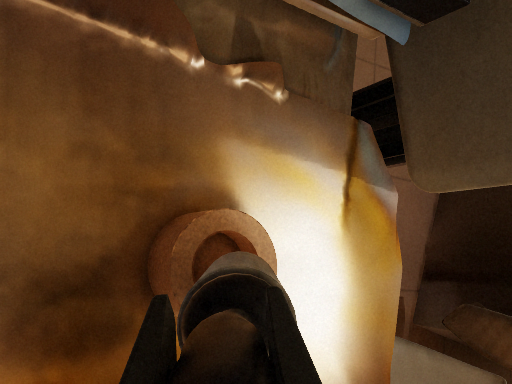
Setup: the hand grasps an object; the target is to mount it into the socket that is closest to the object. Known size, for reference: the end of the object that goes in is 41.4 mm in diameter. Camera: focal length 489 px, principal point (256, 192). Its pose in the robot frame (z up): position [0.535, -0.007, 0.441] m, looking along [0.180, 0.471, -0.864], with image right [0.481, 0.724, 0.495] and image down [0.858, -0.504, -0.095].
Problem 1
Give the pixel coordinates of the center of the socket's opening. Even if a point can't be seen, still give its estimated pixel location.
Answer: (227, 268)
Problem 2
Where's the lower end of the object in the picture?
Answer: (240, 290)
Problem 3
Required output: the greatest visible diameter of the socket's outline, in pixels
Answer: 77
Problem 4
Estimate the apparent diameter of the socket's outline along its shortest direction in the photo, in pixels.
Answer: 68
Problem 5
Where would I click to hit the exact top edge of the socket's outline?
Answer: (232, 230)
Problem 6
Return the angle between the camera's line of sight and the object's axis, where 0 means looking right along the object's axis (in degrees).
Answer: 8
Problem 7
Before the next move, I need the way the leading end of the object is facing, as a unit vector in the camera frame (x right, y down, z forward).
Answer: [-0.05, 0.06, 1.00]
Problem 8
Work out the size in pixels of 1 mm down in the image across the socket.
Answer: 1.8
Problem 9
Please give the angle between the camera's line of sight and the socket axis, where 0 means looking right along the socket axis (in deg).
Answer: 26
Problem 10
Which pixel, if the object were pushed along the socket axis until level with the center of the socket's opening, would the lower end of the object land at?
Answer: (228, 288)
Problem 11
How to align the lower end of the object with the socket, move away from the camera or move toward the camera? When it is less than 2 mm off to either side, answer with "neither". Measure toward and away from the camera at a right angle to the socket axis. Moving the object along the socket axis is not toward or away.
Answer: Toward
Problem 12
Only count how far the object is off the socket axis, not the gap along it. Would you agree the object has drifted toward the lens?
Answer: No
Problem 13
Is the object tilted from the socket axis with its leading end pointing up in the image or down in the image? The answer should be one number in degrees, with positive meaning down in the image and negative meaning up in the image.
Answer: -7
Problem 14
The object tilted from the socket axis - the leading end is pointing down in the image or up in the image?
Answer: Up
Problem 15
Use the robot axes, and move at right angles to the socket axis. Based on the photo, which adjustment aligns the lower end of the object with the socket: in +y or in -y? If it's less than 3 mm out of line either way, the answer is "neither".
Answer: +y
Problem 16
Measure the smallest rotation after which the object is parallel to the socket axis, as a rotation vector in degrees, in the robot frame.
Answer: [-24, 12, 0]
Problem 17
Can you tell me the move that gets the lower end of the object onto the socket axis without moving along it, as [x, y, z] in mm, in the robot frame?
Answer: [-9.7, 5.3, 0.0]
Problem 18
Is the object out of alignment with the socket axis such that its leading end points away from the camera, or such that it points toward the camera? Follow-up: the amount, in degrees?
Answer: 26 deg away
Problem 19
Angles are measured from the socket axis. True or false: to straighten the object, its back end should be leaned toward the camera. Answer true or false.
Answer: false
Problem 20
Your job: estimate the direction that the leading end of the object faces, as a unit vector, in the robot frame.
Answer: [0.21, 0.41, -0.89]
